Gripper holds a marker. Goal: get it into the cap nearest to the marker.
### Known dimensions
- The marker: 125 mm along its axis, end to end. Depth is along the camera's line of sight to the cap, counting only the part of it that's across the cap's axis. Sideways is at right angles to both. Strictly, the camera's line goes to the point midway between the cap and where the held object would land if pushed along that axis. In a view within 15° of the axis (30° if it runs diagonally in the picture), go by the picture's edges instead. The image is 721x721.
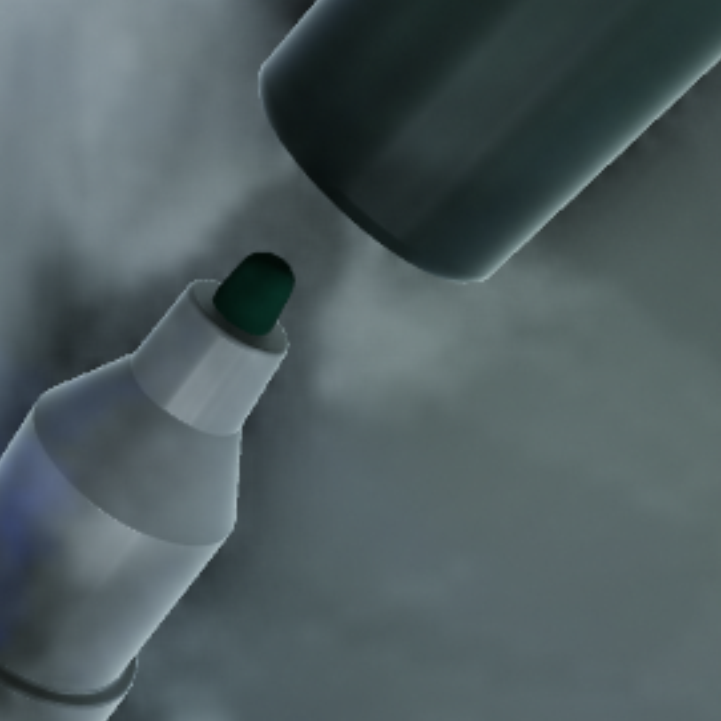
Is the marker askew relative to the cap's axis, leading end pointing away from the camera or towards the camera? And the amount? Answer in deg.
Away, 1°

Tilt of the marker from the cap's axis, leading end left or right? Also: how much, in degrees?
Left, 8°

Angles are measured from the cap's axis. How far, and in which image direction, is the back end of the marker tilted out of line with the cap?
8° to the right

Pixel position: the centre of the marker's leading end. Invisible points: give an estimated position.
(279, 260)

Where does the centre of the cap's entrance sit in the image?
(372, 174)

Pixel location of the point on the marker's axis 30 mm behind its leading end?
(31, 610)

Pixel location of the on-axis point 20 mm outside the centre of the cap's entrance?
(146, 412)

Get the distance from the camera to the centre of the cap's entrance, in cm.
9.4 cm

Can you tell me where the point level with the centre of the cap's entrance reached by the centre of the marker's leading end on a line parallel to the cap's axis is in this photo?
(365, 168)

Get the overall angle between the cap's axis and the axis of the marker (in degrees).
8°
